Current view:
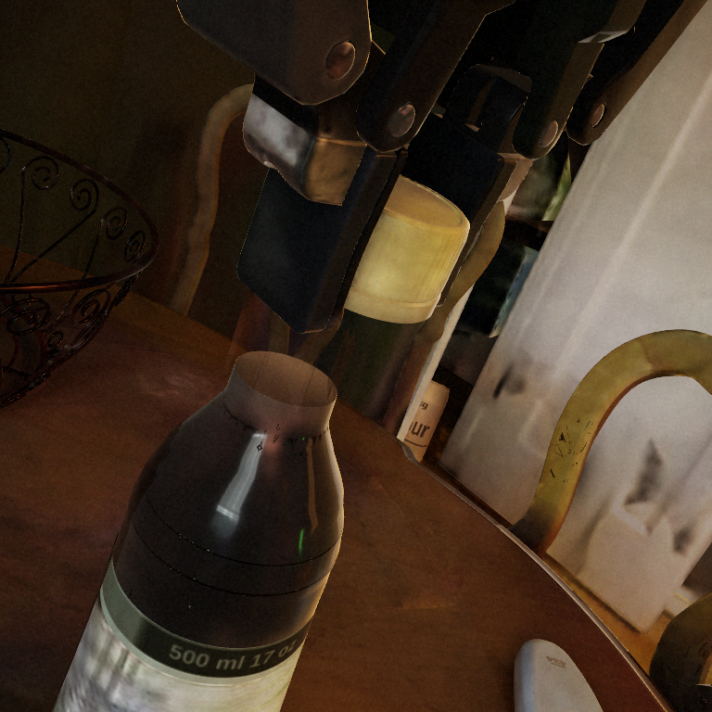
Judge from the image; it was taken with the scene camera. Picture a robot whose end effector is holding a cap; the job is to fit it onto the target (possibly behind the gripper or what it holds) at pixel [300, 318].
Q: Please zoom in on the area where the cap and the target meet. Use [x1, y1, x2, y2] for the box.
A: [200, 120, 520, 440]
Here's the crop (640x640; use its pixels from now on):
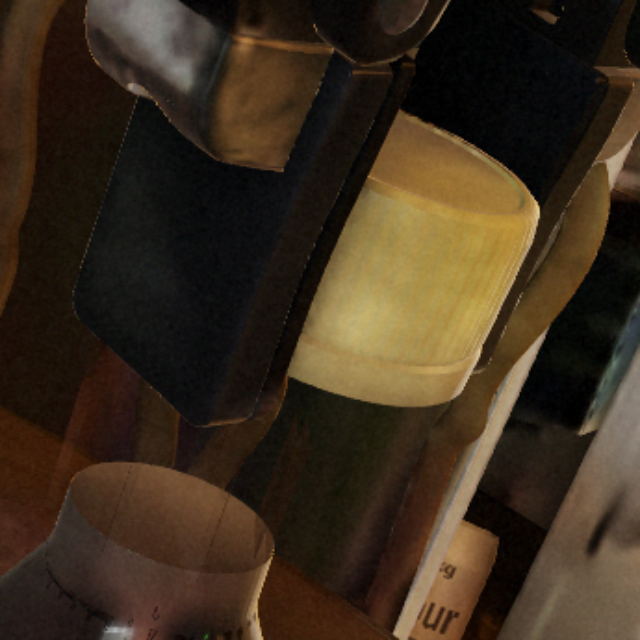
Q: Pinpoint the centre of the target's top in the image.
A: x=200, y=396
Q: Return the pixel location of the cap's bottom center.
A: x=320, y=319
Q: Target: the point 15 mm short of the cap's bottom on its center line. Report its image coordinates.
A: x=373, y=191
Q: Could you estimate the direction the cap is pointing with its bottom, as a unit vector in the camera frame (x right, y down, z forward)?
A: [-0.35, 0.81, 0.46]
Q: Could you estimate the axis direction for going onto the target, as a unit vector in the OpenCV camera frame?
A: [-0.34, 0.86, 0.38]
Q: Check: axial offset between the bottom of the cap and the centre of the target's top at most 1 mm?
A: no
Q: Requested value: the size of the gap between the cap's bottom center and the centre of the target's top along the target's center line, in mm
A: 15 mm
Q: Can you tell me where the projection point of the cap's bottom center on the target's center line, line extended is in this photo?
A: x=244, y=272
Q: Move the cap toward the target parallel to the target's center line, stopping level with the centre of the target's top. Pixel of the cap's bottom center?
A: x=272, y=446
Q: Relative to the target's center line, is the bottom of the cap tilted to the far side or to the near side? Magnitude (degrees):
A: far side, 5°
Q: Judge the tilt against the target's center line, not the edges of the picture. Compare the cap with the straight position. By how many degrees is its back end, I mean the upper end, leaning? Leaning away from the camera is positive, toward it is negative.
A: -5°
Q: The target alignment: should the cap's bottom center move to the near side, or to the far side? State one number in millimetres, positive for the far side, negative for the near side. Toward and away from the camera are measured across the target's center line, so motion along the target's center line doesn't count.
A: +7
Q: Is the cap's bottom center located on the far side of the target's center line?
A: no
